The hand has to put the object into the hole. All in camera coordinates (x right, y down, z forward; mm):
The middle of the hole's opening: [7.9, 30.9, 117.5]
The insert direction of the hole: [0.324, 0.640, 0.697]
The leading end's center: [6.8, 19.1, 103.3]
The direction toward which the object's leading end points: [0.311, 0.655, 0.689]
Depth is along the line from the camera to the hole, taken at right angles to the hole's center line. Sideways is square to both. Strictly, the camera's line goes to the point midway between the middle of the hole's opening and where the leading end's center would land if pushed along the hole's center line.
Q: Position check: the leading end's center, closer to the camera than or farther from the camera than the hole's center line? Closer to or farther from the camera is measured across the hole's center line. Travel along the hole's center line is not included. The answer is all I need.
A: Closer
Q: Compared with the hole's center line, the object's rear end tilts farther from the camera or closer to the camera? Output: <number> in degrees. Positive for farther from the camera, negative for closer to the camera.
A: 1
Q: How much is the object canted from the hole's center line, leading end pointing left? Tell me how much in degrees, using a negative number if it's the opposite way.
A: 1
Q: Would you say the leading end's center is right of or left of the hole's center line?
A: Right
